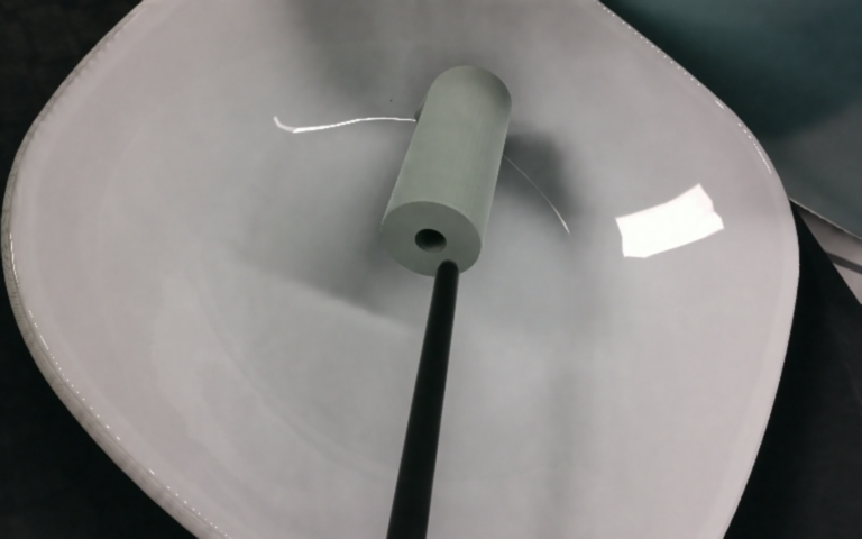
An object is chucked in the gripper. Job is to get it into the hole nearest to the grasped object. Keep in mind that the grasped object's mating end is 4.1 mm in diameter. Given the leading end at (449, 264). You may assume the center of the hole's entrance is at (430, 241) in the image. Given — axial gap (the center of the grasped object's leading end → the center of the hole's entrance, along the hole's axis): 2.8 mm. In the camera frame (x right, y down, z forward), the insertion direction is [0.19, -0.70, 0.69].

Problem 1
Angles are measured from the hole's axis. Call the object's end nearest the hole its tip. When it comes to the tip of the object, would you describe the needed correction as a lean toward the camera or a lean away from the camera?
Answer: Toward
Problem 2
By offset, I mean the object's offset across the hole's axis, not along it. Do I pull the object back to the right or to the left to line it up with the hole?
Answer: left
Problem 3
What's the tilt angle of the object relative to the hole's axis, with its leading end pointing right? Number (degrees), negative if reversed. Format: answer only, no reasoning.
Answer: -4
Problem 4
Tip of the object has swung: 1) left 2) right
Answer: 1
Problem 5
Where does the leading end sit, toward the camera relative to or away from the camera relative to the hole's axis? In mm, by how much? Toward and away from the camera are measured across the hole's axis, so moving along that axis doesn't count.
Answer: away, 1.3 mm
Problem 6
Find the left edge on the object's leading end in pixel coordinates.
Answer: (438, 262)
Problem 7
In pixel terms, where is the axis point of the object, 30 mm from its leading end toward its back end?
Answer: (424, 422)
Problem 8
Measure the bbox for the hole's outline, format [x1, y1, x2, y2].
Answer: [414, 228, 446, 252]
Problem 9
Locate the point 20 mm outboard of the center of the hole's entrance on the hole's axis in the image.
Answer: (403, 335)
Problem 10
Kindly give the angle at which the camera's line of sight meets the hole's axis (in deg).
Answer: 44°
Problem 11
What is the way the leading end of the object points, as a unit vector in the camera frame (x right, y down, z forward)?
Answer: [0.13, -0.69, 0.71]
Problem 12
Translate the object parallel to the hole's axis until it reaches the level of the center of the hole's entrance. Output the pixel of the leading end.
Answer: (452, 252)
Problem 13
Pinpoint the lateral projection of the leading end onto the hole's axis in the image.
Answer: (427, 252)
